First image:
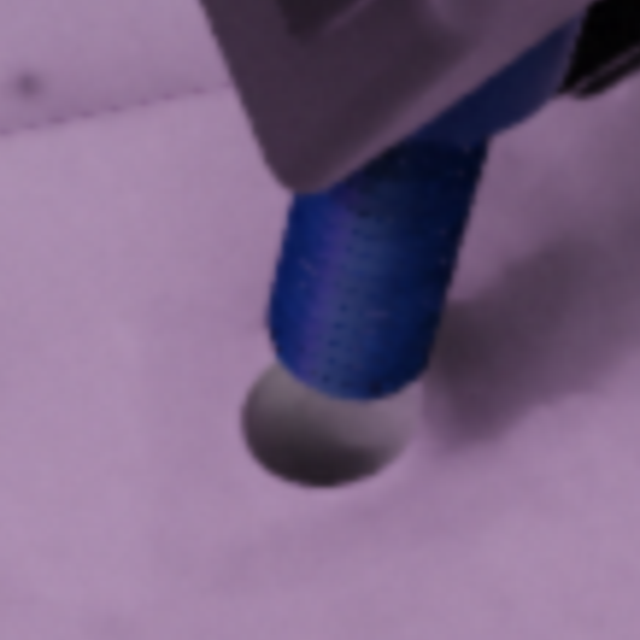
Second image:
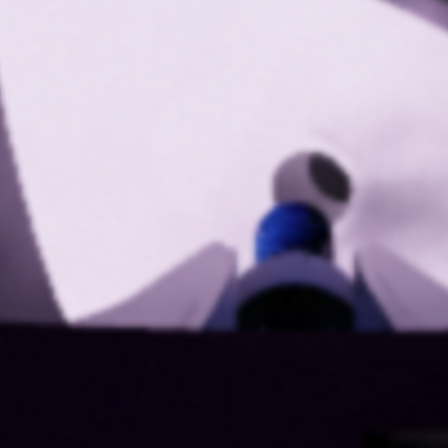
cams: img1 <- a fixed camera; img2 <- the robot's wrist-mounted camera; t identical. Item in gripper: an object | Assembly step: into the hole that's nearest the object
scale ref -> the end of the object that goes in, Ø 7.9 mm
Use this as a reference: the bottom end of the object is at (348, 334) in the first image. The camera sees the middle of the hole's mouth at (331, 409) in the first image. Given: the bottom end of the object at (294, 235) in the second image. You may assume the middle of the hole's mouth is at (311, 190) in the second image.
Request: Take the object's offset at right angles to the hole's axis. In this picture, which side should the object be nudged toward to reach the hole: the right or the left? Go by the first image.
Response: It should be nudged toward the left.
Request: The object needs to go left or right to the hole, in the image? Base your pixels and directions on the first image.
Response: Left
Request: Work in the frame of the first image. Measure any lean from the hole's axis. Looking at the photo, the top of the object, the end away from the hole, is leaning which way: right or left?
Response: right
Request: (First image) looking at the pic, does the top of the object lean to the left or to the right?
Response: right
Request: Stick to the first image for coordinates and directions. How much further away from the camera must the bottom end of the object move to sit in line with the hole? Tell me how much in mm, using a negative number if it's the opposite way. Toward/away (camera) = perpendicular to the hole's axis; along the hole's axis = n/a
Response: +2.5
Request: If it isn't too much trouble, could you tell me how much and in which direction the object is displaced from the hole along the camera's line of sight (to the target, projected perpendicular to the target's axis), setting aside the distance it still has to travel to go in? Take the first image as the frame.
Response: 2.5 mm toward the camera
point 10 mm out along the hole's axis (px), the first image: (297, 286)
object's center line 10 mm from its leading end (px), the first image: (384, 192)
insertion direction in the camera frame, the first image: [0.21, 0.59, 0.78]
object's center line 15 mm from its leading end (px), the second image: (294, 290)
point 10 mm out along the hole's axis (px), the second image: (284, 210)
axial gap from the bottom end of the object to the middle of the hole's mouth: 8.8 mm
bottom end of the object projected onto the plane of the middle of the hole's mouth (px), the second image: (318, 217)
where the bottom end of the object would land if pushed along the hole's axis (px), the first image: (375, 441)
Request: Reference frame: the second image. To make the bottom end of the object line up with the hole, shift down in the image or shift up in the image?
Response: up
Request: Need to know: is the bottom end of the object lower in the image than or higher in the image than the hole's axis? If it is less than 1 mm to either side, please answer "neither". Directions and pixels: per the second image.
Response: lower
